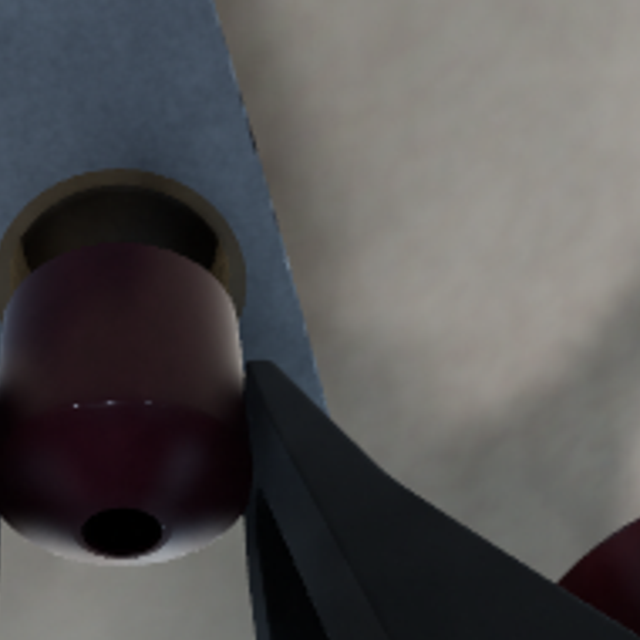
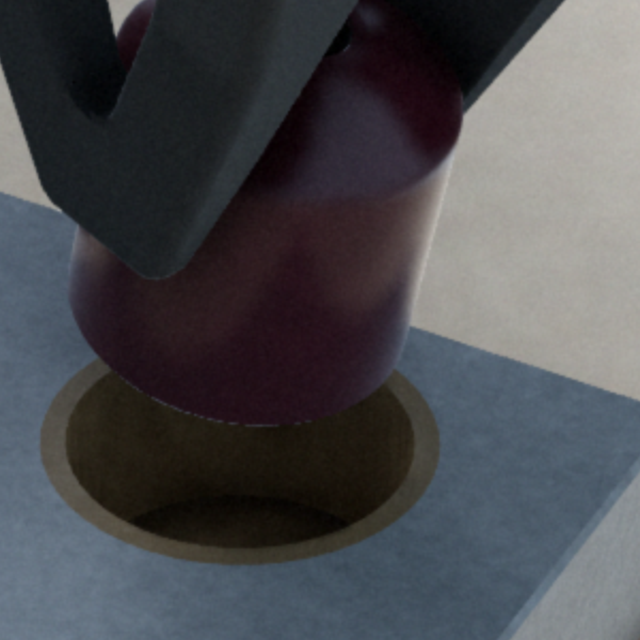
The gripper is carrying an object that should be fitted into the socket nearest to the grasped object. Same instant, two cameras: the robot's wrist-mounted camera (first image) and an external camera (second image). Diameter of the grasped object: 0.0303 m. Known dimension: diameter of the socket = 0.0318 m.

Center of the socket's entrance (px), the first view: [119, 289]
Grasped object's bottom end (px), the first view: [120, 334]
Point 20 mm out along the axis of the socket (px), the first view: [119, 359]
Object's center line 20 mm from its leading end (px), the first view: [121, 450]
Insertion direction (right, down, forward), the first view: [-0.01, -0.33, 0.94]
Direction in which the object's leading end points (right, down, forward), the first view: [-0.02, -0.53, 0.85]
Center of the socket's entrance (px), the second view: [240, 438]
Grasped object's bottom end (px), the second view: [237, 302]
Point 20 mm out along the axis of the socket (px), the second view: [242, 254]
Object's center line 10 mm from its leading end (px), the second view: [256, 220]
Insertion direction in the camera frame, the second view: [-0.02, 0.78, 0.63]
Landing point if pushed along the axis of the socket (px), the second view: [236, 435]
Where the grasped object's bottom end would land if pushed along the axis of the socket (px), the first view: [120, 285]

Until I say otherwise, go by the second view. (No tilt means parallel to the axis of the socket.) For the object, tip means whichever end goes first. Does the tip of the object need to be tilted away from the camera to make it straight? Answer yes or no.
no

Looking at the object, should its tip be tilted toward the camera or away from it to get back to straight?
toward

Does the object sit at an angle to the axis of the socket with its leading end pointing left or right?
Left

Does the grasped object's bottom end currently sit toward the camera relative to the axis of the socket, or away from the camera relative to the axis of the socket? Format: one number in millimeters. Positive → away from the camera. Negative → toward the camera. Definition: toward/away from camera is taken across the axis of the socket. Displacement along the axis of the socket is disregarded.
0
